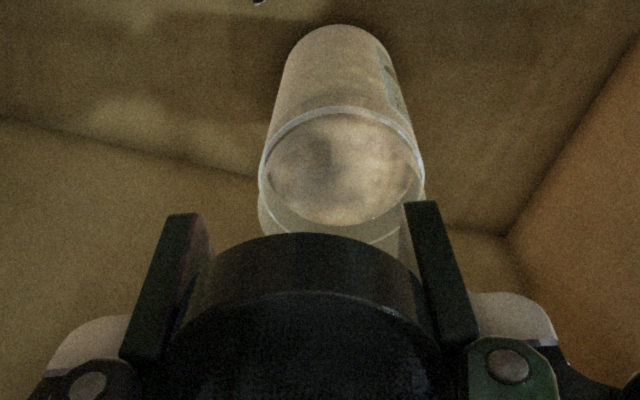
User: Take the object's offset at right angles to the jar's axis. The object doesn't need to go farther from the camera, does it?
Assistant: No, it doesn't.
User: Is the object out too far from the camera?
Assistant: Yes
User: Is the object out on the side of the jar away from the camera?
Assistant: Yes
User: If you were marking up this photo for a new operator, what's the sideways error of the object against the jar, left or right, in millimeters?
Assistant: Left, 7.1 mm
